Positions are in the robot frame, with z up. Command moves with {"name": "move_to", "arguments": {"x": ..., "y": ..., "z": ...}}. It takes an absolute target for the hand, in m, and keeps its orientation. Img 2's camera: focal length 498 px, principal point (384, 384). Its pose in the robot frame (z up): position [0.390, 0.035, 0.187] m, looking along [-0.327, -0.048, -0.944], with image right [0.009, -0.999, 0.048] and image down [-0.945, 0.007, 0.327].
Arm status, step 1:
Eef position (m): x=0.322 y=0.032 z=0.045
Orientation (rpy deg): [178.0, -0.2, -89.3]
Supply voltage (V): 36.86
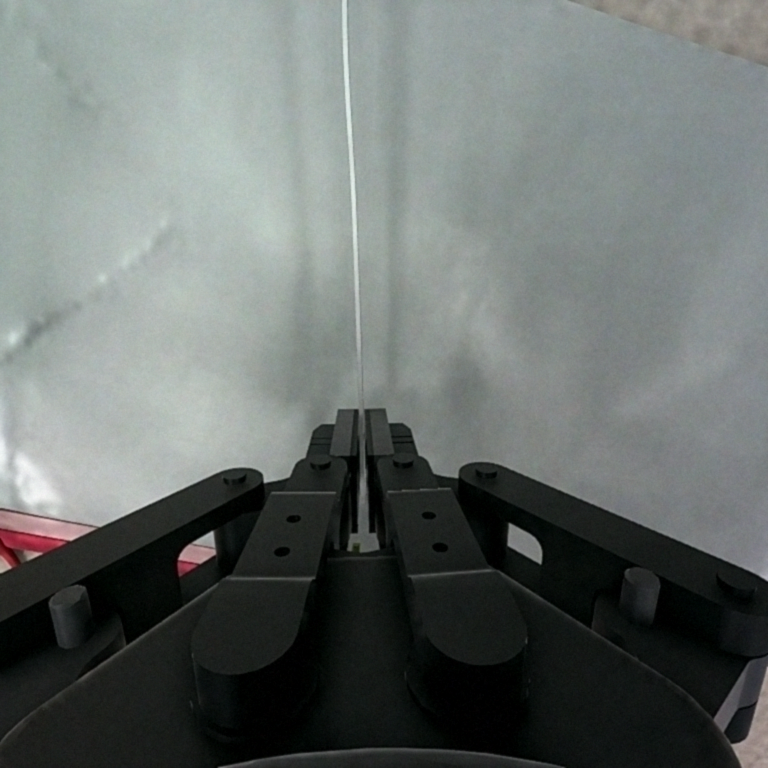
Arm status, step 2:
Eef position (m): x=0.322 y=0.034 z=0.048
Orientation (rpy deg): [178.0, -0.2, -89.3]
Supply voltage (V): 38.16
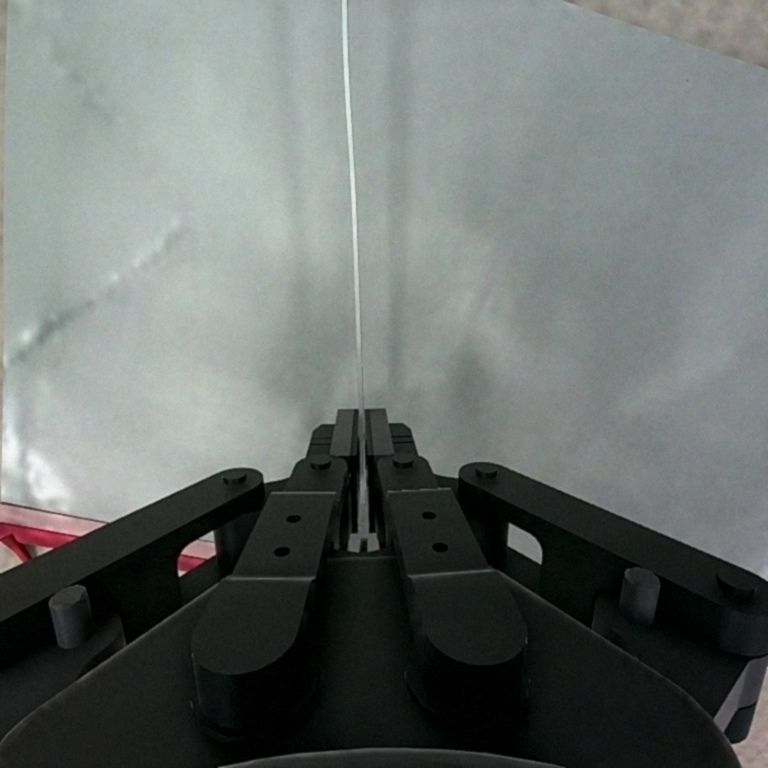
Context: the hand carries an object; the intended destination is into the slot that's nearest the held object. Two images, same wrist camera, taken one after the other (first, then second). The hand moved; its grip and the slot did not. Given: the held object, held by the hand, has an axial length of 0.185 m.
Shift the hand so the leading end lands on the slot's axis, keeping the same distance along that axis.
{"name": "move_to", "arguments": {"x": 0.322, "y": 0.034, "z": 0.051}}

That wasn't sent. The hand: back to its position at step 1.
{"name": "move_to", "arguments": {"x": 0.322, "y": 0.032, "z": 0.045}}
